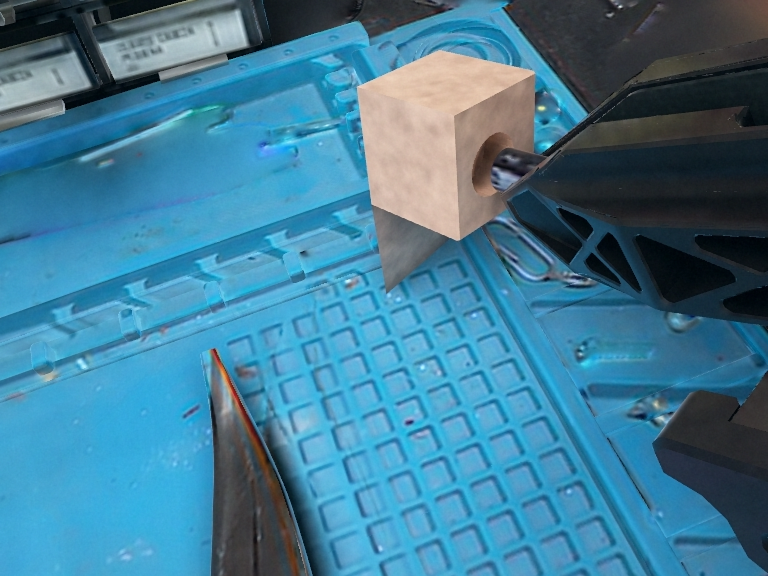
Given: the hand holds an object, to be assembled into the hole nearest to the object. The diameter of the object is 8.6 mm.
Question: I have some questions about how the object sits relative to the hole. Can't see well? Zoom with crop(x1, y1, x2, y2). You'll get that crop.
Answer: crop(400, 100, 540, 240)
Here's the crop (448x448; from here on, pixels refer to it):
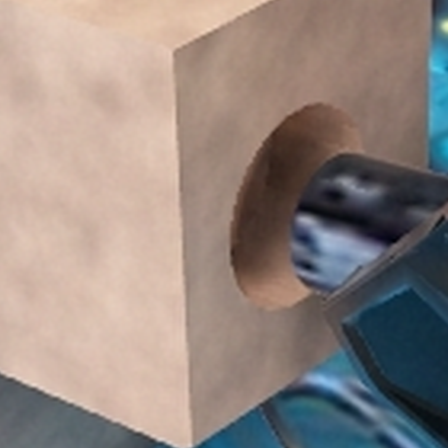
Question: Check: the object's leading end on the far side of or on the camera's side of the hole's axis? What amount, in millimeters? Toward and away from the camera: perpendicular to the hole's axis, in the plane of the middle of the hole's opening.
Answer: 0 mm
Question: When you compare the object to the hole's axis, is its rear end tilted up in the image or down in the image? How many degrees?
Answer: up, 2°
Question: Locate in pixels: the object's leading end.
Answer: [337, 223]
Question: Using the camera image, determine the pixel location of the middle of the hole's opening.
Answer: [298, 207]
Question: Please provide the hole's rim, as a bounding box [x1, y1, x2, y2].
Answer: [229, 102, 364, 309]
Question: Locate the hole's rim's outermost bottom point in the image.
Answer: [263, 309]
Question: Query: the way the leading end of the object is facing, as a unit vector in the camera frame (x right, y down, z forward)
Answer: [-0.67, -0.33, 0.66]
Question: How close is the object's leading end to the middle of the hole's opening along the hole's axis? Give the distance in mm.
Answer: 3 mm
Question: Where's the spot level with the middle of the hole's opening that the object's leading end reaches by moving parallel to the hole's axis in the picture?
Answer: [297, 209]
